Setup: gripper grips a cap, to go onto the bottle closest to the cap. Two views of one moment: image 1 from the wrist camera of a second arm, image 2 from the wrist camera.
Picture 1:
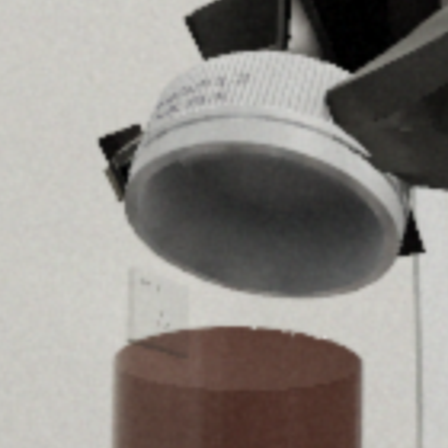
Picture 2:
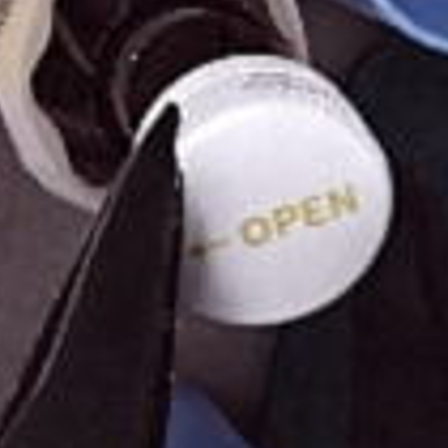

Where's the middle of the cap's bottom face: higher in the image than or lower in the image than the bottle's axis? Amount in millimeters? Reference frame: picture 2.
lower, 5.8 mm
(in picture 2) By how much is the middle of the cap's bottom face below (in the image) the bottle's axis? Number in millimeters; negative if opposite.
5.8
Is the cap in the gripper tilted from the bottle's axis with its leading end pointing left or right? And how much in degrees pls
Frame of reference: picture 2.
right, 5 deg
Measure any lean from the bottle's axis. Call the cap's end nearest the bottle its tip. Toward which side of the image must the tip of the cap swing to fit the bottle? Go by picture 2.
Left
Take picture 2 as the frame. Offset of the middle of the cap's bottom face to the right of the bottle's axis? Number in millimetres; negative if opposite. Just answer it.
0.6
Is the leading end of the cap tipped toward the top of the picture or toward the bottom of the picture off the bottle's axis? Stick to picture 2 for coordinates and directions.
up
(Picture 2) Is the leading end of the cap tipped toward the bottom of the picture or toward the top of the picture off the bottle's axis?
up
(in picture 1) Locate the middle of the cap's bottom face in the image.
x=259, y=229
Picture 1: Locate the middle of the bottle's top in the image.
x=238, y=361
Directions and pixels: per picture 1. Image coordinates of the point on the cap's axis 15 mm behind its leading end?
x=284, y=135
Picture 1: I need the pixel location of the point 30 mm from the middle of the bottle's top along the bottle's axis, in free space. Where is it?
x=243, y=113
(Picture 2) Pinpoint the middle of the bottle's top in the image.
x=209, y=98
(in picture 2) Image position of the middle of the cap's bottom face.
x=246, y=163
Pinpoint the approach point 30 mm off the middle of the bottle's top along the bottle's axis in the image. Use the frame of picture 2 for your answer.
x=271, y=137
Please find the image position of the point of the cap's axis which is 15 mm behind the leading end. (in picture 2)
x=271, y=222
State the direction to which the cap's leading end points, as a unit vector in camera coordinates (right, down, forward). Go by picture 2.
[-0.18, -0.41, 0.89]
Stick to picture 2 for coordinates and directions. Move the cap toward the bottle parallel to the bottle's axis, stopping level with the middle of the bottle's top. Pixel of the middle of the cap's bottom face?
x=213, y=138
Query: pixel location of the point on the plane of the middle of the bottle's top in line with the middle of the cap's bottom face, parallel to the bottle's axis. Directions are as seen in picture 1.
x=257, y=376
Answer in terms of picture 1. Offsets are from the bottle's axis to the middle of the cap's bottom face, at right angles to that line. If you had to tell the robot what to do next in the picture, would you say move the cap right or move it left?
I'd say move it left.
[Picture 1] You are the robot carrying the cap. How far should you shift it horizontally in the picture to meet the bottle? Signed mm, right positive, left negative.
-1.9 mm
